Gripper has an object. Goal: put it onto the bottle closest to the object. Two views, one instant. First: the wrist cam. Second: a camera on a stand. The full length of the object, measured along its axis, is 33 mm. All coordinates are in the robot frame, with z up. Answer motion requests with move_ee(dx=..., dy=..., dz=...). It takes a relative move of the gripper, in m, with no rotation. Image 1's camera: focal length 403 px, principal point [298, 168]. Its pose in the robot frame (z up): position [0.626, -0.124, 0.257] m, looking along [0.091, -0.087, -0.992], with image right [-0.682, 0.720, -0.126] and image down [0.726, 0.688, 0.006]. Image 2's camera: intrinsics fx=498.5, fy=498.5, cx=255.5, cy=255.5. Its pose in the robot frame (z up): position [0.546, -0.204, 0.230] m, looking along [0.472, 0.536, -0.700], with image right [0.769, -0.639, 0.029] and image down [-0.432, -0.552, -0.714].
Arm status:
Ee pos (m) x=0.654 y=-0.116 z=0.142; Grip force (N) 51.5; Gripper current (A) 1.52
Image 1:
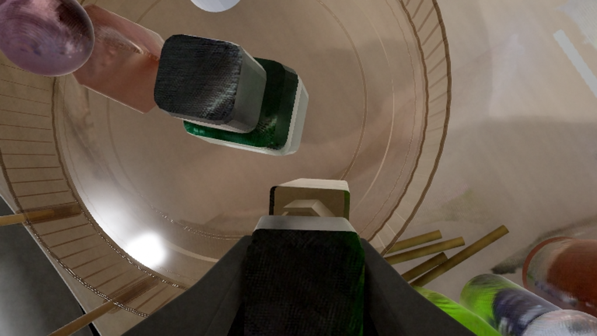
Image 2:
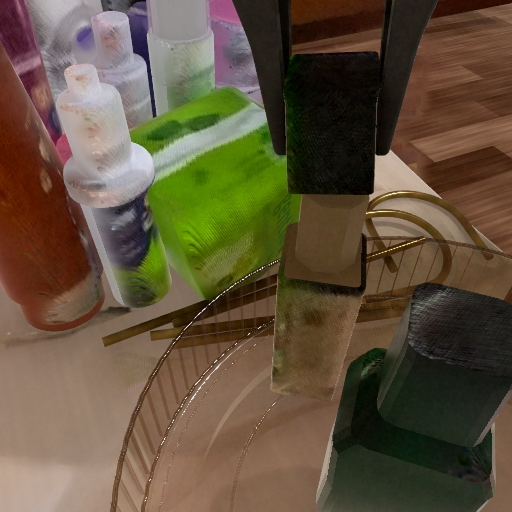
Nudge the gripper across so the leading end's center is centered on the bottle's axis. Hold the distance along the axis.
move_ee(dx=-0.004, dy=-0.006, dz=0.000)
